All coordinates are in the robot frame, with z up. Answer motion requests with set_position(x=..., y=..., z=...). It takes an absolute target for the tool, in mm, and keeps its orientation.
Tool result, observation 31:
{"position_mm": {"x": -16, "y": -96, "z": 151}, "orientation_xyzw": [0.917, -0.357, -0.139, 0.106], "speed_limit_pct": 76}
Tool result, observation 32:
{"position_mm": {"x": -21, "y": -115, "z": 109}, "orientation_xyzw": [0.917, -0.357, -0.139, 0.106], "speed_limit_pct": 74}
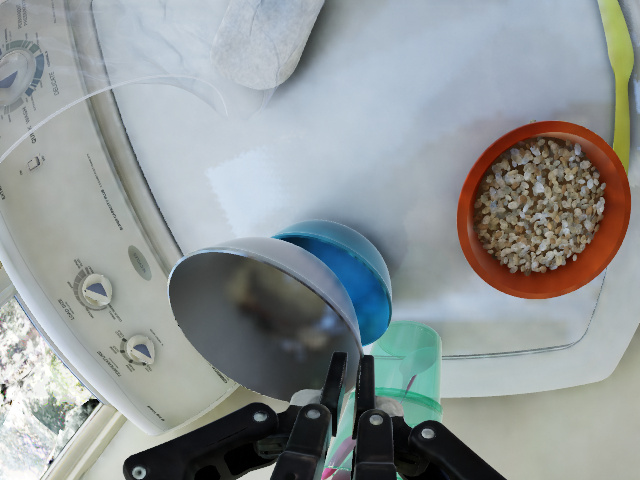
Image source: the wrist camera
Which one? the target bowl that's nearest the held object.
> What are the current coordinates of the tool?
{"x": -21, "y": -115, "z": 109}
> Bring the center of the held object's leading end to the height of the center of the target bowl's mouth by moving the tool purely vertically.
set_position(x=-21, y=-115, z=98)
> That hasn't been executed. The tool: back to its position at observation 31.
set_position(x=-16, y=-96, z=151)
